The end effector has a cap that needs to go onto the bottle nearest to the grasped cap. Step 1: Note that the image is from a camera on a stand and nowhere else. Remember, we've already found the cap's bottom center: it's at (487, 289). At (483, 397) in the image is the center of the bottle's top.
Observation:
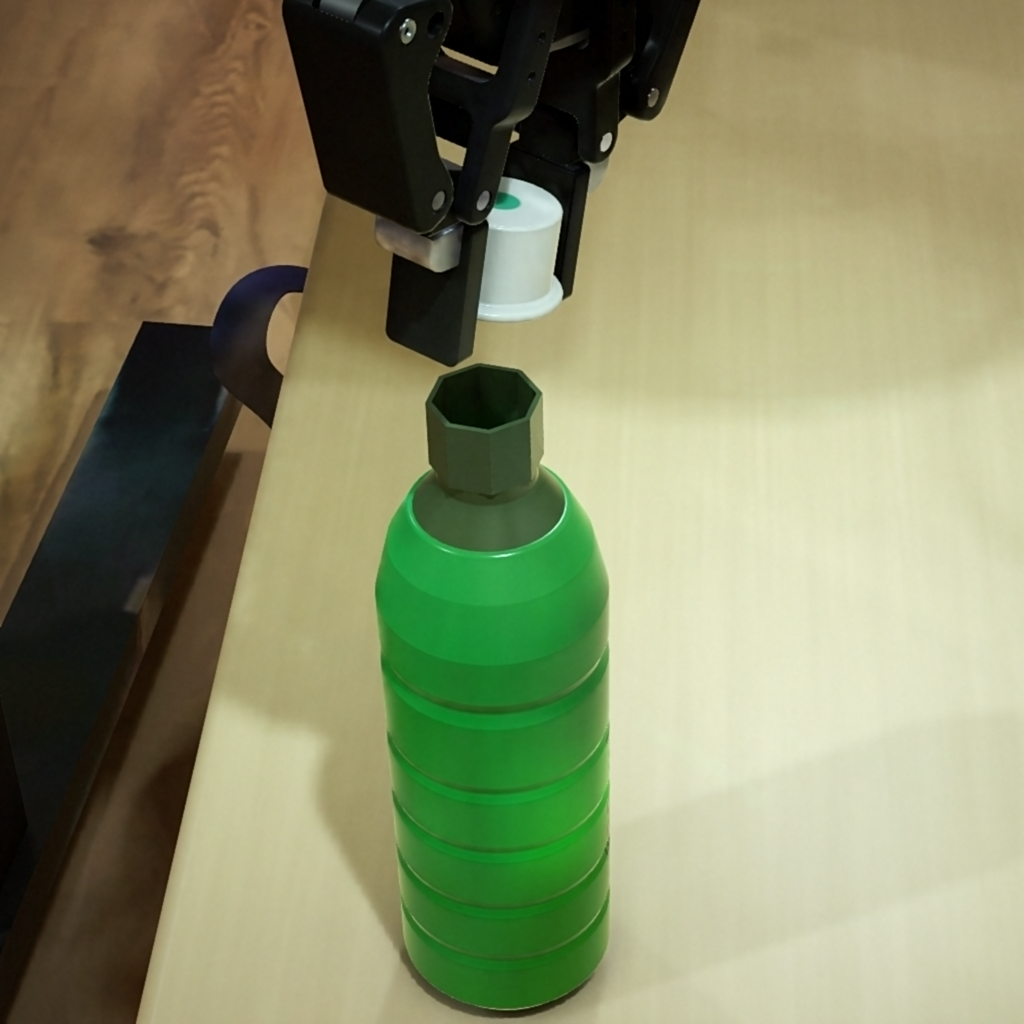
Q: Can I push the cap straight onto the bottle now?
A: Not yet. Swing the cap's back end 9° to the left and 8° toward the viewer, pivoting on its bottom. Move the cap 0.0019 m to the left and 0.0015 m away from the viewer. Then push it straight on.
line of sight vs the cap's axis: 64°
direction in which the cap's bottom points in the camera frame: [-0.13, 0.85, 0.51]
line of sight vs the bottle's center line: 53°
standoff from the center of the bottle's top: 0.0338 m
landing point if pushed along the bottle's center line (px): (491, 401)
